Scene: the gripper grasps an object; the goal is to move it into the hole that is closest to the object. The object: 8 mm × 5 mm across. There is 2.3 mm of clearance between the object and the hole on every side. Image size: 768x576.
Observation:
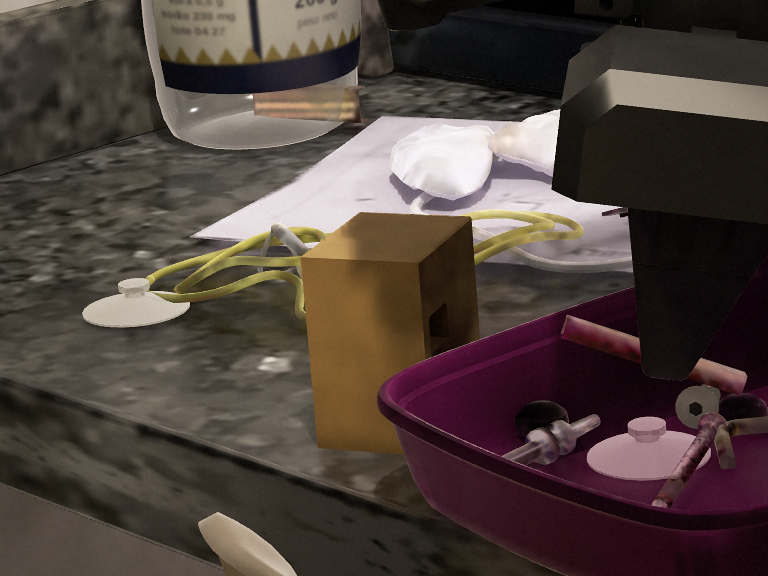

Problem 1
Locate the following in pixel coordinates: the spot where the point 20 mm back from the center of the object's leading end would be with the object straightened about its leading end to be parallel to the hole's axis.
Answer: (642, 330)
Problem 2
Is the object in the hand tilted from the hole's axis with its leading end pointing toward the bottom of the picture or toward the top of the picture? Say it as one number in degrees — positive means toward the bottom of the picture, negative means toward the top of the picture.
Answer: -15
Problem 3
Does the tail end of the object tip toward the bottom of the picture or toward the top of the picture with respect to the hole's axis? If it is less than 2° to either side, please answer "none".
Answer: down
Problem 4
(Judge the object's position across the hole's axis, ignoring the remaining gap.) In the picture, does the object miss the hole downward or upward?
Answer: It misses upward in the picture.
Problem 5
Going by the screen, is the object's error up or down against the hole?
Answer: The error is up on the screen.
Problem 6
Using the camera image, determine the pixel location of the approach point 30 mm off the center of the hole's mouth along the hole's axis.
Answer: (552, 333)
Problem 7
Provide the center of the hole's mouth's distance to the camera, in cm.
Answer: 68.9 cm
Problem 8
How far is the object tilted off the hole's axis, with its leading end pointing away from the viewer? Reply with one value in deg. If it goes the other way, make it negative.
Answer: -22
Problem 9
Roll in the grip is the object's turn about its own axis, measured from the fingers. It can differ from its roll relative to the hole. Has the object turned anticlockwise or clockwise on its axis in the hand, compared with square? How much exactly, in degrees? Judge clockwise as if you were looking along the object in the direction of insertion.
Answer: 14° clockwise
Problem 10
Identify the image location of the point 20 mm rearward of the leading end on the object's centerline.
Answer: (641, 351)
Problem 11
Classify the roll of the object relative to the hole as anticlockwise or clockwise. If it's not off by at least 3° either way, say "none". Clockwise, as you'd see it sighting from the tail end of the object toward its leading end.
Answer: clockwise
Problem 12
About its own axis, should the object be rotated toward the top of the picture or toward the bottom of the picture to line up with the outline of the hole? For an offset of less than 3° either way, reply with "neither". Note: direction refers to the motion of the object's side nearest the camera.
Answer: down
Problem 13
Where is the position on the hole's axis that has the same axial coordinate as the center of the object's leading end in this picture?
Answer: (564, 334)
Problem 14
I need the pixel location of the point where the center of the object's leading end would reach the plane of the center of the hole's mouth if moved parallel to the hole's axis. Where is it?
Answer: (439, 319)
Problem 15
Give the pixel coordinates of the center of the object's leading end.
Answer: (564, 326)
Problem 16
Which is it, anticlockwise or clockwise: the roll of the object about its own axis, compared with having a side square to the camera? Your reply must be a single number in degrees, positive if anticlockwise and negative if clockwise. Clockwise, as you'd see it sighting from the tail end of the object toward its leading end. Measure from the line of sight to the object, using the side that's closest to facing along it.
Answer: 7
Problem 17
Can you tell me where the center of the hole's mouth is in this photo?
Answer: (438, 327)
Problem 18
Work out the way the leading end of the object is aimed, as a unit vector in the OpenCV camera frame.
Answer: [-0.95, -0.31, 0.00]
